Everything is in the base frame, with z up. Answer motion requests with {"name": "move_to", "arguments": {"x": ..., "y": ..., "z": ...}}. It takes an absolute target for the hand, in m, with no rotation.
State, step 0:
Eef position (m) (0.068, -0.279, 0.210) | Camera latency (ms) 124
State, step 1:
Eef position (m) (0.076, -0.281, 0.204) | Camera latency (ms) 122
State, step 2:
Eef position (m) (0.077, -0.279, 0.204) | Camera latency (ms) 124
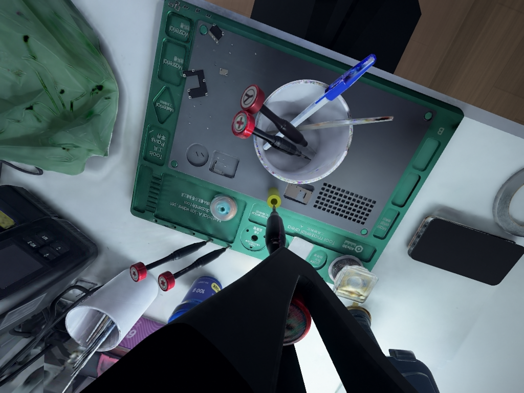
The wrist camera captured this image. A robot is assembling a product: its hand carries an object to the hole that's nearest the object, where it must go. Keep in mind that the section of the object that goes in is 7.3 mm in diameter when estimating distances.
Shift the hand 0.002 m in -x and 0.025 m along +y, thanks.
{"name": "move_to", "arguments": {"x": 0.075, "y": -0.254, "z": 0.204}}
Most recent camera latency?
124 ms
